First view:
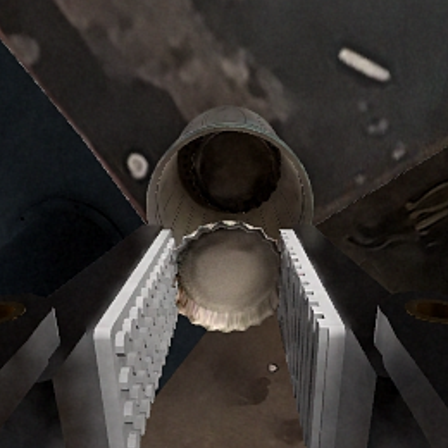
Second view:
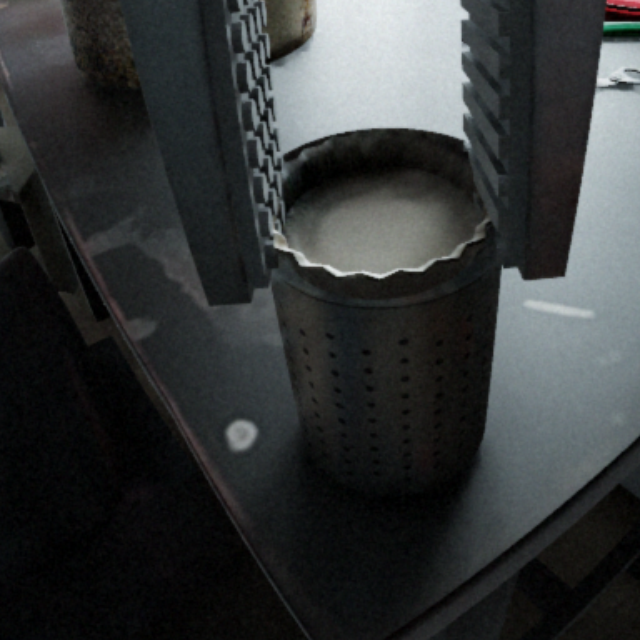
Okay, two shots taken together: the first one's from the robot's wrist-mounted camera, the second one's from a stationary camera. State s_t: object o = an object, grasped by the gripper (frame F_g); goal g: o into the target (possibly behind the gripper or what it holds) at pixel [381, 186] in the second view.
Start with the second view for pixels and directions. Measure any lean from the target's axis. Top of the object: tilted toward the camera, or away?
Toward
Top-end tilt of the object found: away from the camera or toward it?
The top end is tilted 5° toward the camera.
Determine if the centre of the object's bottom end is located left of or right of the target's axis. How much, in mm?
Left, 0.4 mm
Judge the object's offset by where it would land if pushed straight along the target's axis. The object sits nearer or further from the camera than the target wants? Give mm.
Nearer, 13.1 mm.
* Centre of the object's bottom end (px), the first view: (228, 268)
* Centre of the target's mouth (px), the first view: (230, 213)
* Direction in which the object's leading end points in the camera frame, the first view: [-0.03, -0.57, 0.82]
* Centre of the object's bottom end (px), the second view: (381, 231)
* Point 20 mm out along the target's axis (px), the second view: (375, 52)
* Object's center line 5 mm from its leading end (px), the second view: (378, 198)
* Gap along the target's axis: 1.3 mm
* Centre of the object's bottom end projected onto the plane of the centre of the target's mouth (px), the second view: (381, 239)
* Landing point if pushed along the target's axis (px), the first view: (228, 266)
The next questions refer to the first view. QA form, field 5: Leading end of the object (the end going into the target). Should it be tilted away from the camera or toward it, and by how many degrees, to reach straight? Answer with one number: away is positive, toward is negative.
5°
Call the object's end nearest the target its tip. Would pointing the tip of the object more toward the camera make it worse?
Yes
